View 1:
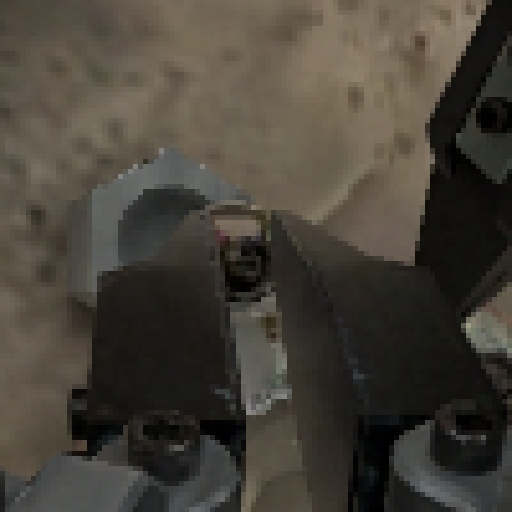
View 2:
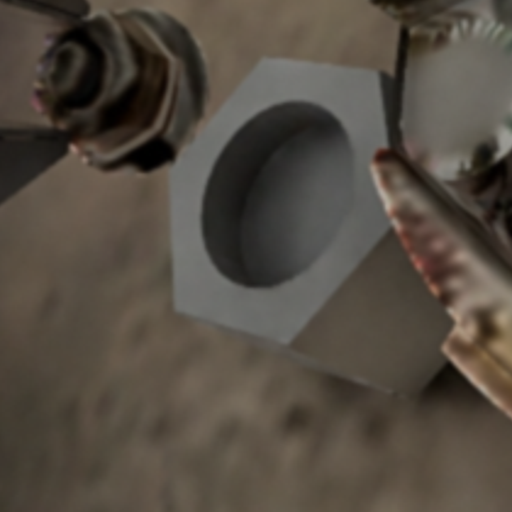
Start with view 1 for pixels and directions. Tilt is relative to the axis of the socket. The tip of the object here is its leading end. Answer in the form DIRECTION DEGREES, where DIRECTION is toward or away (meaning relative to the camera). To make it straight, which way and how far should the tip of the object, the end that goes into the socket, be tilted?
toward 12.9
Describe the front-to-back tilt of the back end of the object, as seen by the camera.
Leaning toward the camera
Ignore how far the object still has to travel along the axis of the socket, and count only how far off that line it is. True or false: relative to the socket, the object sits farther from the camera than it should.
True
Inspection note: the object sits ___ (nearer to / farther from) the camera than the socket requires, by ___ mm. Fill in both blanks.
Farther from, 1 mm
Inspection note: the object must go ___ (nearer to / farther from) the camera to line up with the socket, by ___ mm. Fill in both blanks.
Nearer to, 1 mm
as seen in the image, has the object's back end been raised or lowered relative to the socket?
it's been lowered.
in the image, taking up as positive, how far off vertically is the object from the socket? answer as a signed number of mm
-2 mm
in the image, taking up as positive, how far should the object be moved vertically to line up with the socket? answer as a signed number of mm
+2 mm
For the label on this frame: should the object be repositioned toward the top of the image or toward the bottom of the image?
Top
